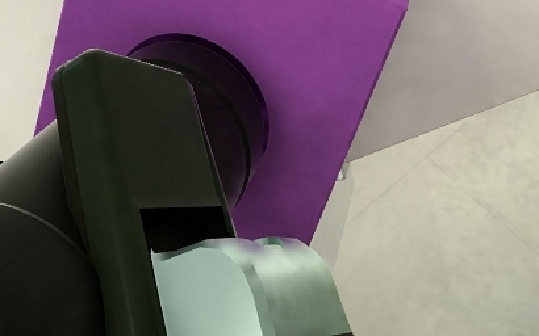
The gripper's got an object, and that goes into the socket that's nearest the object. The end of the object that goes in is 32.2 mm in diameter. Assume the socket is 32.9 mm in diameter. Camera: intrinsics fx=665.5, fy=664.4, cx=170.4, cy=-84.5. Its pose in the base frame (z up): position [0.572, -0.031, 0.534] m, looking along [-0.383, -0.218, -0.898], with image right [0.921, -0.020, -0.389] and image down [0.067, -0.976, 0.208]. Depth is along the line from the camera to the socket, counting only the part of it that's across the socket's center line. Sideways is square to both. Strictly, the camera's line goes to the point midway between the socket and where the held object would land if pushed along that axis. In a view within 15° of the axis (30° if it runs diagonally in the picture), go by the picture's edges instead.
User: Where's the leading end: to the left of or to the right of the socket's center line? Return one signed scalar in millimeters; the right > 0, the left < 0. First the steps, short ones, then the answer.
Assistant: Leading end at [186, 116], socket at [187, 113]
Gap along the axis ≈ 1.0 mm
Pushed straight in, it lands at [188, 114]
Its miss has a component of 1.6 px to the right
Scale that way ≈ 5.24 px/mm
Offset = 1.6 / 5.24 = 0.3 mm
So: 0.3
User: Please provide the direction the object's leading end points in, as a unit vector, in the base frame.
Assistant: [-0.02, -0.06, -1.00]
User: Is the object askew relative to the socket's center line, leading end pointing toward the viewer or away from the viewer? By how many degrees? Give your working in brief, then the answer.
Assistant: If it were straight, the object would be seen about 36° from end-on
It's seen about 33° from end-on
Its tail end leans 36 - 33 = 3° toward the viewer, so its leading end points away from the viewer
So: 3 degrees away
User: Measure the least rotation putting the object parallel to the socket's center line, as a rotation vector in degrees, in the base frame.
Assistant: [3, -1, 0]
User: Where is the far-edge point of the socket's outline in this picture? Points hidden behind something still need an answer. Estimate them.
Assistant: [146, 166]
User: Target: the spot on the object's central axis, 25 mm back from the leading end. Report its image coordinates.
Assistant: [131, 184]
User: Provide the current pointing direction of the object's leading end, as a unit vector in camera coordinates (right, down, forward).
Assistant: [0.37, -0.15, 0.92]
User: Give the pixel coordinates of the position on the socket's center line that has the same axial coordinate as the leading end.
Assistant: [185, 115]
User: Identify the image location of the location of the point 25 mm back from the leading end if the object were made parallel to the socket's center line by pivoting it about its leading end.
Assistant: [128, 192]
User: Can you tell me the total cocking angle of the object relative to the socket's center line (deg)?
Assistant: 3
